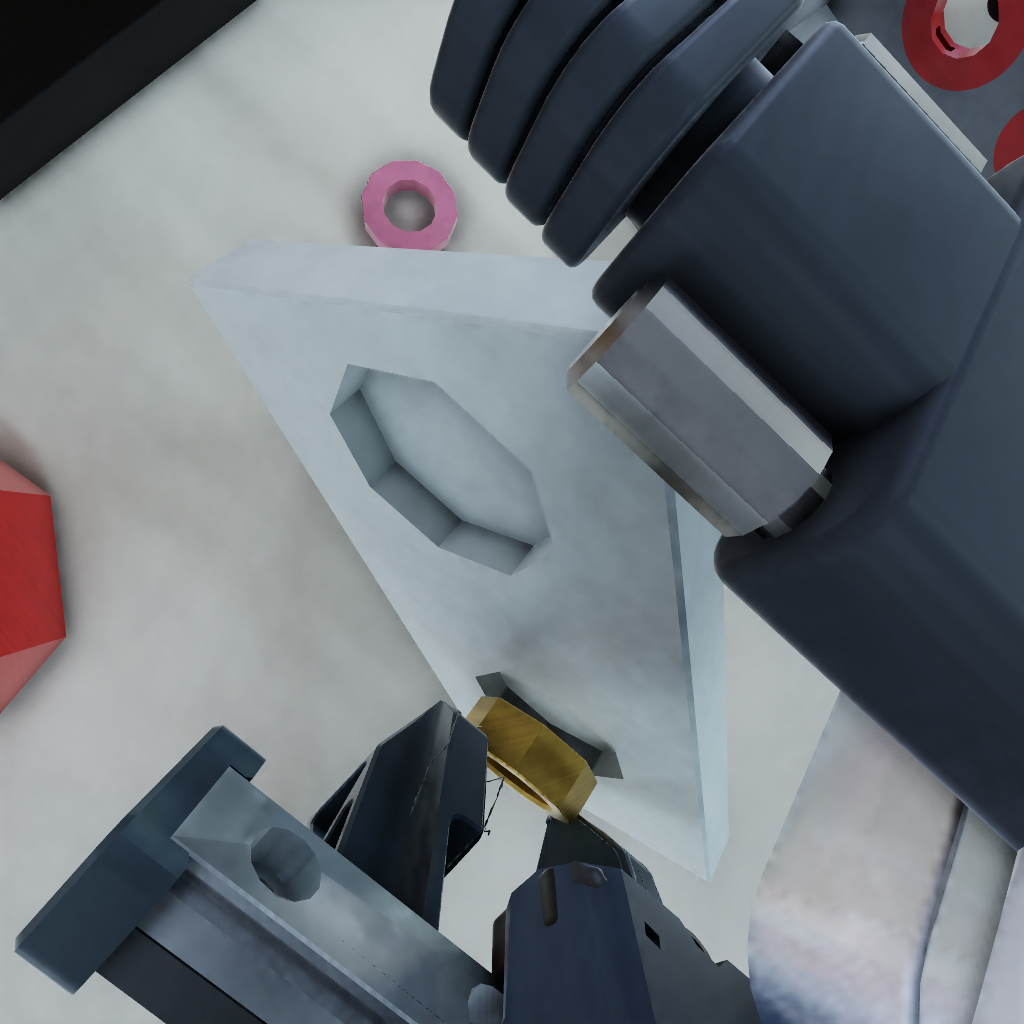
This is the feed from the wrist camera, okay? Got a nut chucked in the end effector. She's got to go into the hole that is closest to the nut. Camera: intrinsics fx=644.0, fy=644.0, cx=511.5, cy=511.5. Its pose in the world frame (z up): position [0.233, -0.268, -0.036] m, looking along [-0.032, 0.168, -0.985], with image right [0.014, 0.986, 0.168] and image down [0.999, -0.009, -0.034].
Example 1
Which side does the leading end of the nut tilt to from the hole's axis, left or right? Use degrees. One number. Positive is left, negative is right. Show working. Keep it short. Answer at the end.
Leading end at (538, 737)
10 mm back along its center line: (510, 779)
If it were straight, that would be at (512, 779)
The difference has a component of 1.5 px left
At about 5.12 px/mm, that's 1.5 / 5.12 = 0.3 mm
Its rear end leans asin(0.3 / 10) = 2° that way, so its leading end points right
So: -2

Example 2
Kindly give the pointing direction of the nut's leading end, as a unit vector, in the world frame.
[-0.71, 0.65, -0.28]

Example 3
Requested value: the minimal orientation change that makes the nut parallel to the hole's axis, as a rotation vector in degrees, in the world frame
[-3, -4, 0]

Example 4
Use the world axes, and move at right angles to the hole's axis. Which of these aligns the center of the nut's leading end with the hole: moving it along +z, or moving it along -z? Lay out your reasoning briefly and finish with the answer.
Move right ≈ 0.3 mm, along [0.53, 0.78, 0.33]
Move farther from the camera ≈ -4.5 mm, along [0.49, 0.04, -0.87]
z: 0.3 × 0.33 + -4.5 × -0.87 = 4.0 mm
So: +z

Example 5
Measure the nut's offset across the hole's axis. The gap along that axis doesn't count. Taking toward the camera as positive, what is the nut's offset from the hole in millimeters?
-4.5 mm

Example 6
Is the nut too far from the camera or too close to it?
Too far from the camera, by 4.5 mm.

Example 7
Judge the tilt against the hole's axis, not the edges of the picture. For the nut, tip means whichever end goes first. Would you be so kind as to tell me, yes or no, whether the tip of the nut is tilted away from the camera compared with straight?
No

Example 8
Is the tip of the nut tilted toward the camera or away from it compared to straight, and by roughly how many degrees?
Toward the camera, 5°
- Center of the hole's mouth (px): (547, 726)
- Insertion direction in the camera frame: [0.55, -0.68, 0.48]
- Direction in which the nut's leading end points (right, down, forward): [0.58, -0.71, 0.41]
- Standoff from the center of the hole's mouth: 1.6 mm
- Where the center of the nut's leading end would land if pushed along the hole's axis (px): (542, 730)
